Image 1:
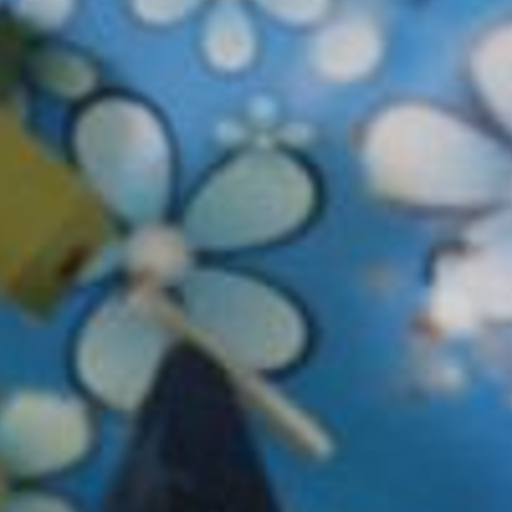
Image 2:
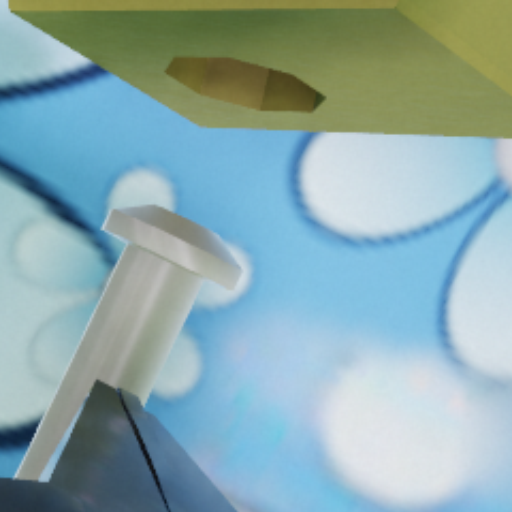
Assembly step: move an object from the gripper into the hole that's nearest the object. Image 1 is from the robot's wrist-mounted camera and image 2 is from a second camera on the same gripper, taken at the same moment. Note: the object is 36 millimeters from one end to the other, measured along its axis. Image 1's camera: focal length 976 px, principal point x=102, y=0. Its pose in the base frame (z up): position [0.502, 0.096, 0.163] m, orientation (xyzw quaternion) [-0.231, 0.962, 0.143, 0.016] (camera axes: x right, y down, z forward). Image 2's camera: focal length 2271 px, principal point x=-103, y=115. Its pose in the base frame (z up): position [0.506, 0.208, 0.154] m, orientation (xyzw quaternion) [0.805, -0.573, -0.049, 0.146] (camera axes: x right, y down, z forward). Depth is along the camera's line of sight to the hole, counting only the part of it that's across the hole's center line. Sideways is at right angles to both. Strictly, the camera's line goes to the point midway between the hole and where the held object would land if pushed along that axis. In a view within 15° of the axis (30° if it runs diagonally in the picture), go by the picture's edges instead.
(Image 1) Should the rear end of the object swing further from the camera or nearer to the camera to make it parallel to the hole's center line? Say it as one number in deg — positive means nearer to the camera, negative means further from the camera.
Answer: 16
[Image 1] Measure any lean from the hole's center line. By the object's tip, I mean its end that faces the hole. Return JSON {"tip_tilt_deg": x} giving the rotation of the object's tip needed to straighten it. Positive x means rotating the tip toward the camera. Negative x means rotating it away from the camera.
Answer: {"tip_tilt_deg": -16}
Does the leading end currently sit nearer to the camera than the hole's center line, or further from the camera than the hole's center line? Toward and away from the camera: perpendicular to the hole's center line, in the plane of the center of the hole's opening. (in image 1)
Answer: Further
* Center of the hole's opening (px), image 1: x=77, y=256
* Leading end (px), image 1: x=127, y=282
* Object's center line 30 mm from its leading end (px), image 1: x=292, y=425
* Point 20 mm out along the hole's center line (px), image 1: x=185, y=348
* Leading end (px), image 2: x=185, y=219
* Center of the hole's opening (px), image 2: x=244, y=84
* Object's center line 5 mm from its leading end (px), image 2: x=146, y=301
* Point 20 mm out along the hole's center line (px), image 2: x=159, y=443
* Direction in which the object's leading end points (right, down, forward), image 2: [0.44, -0.90, 0.03]
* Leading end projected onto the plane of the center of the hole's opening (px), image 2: x=215, y=95
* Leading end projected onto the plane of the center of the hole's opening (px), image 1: x=90, y=251
